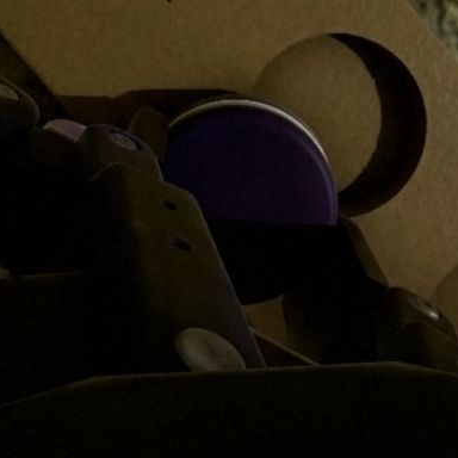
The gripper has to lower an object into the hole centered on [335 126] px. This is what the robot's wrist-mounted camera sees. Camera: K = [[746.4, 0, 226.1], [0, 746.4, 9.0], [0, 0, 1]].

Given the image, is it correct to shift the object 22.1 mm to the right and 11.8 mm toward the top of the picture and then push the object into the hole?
No. Swing the object's rear end 4° to the right and 5° toward the top of the picture, pivoting on its leading end. Then make that move, and push it straight in.

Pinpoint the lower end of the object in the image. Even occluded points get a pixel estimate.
[235, 186]

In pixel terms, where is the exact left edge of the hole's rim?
[242, 127]

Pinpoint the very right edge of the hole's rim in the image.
[426, 125]

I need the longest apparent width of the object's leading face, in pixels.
189

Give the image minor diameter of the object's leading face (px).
182

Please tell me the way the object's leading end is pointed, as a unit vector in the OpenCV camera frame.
[0.01, -0.10, 0.99]

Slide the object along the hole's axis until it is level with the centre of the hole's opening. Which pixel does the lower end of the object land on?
[234, 182]
